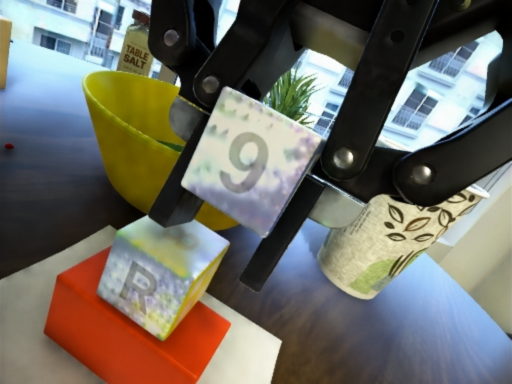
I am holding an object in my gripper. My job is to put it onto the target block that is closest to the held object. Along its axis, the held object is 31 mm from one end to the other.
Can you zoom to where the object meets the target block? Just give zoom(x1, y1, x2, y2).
zoom(80, 90, 370, 380)
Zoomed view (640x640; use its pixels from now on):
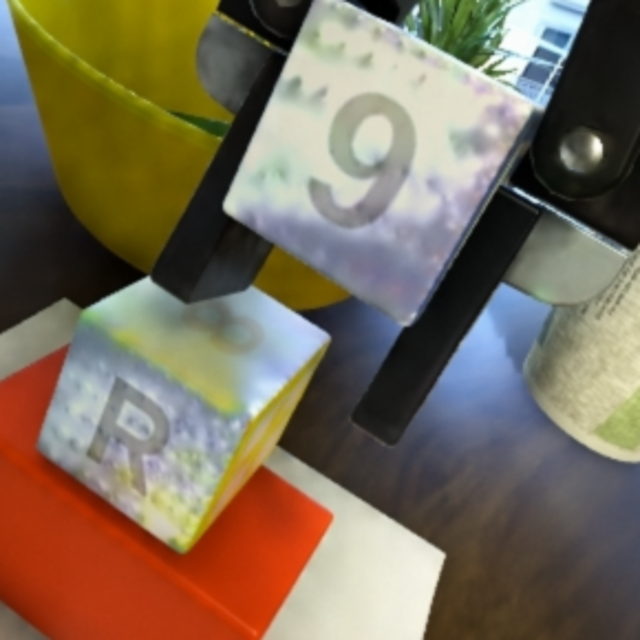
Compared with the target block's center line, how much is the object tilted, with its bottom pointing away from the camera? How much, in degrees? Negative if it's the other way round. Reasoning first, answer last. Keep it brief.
Bottom at (351,249)
30 mm back along its center line: (449,62)
If it were straight, that would be at (444,62)
The difference has a component of 4.0 px farther from the camera
At about 1.23 px/mm, that's 4.0 / 1.23 = 3.3 mm
Its upper end leans asin(3.3 / 30) = 6° that way, so its bottom points closer to the camera
=> -6
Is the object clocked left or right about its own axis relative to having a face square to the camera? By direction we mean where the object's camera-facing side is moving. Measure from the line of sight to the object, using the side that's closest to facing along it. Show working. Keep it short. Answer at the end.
Across its bottom, its midline runs from (271,199) to (436,303)
Square to the camera, that would run from (261,203) to (440,296)
So it's rolled about 14° left
=> left
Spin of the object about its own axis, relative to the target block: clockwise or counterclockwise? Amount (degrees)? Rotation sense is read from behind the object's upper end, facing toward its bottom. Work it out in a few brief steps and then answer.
Across its bottom, its midline runs from (271,199) to (436,303)
Matched to the target block, that would run from (268,199) to (438,302)
So it's rolled about 3° clockwise
=> 3 degrees clockwise
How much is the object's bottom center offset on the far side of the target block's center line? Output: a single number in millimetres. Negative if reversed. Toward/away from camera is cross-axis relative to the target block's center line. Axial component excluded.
-0.4
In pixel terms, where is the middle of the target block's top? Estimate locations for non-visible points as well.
(220,322)
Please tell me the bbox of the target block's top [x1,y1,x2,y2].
[77, 247, 335, 423]
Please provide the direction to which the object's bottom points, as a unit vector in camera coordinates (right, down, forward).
[-0.45, 0.85, 0.27]
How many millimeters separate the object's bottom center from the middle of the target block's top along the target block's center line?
21.1 mm
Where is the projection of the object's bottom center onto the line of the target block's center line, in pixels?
(267,210)
